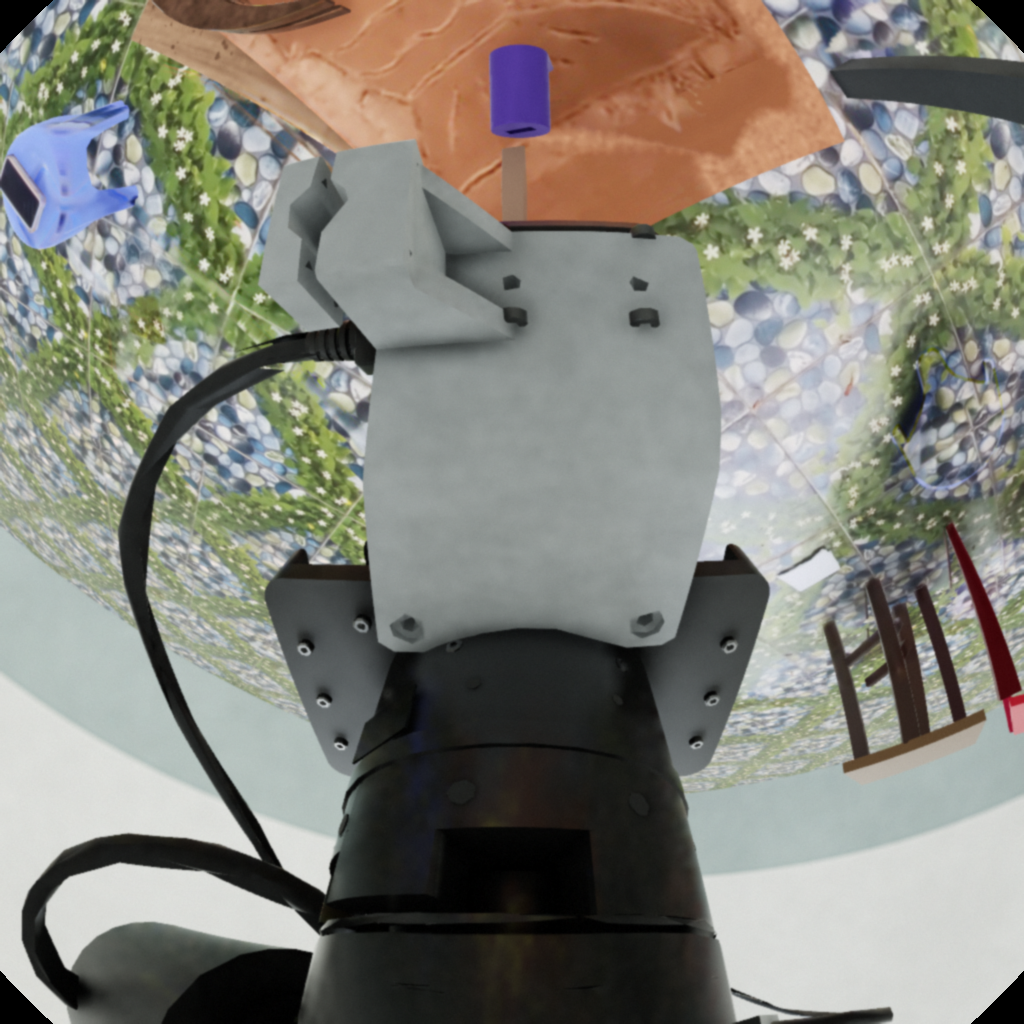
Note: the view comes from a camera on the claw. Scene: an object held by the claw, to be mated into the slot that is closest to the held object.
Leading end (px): (513, 147)
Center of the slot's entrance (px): (520, 130)
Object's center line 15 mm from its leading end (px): (514, 190)
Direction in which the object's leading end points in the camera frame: [-0.02, -0.88, -0.48]
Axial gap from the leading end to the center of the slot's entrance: 0.5 cm
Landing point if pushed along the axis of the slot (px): (513, 134)
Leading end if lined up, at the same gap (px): (521, 144)

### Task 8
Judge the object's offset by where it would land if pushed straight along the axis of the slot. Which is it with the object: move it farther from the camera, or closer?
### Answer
Move it closer to the camera, 4 mm.

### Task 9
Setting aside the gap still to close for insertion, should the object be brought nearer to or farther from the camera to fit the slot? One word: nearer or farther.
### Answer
nearer
